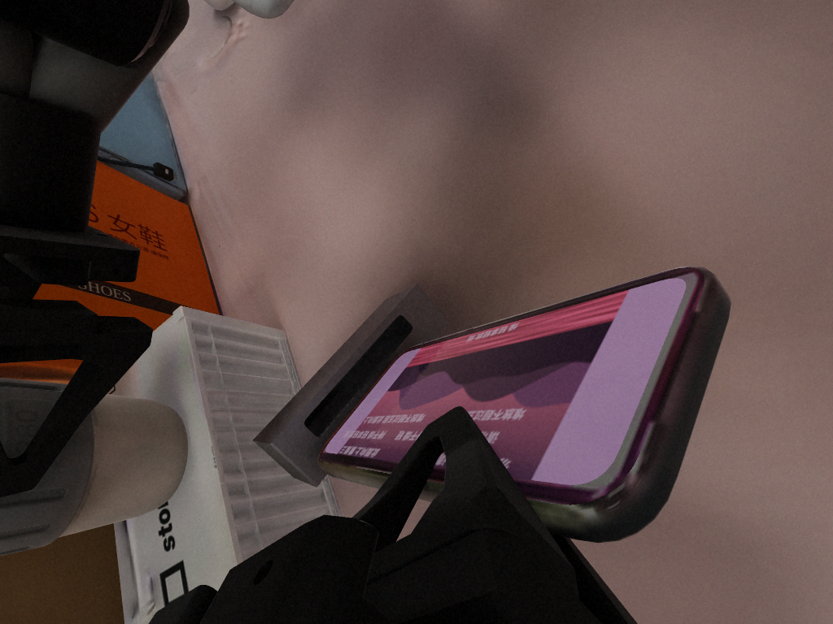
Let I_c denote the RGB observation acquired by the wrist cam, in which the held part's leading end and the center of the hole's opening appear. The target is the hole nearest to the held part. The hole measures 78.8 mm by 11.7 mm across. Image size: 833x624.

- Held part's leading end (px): (366, 406)
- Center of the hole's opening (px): (362, 371)
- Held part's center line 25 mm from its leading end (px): (388, 404)
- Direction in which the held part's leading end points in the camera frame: [-0.51, 0.21, 0.84]
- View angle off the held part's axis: 24°
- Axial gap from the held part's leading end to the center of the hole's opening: 0.06 cm
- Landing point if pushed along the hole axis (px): (365, 406)
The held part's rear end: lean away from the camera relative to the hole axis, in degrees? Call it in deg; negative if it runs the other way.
1
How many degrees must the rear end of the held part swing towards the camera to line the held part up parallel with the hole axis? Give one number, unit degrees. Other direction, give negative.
1
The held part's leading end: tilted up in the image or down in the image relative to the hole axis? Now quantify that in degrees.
1° down
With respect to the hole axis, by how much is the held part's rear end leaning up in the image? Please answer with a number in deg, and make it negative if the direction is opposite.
1
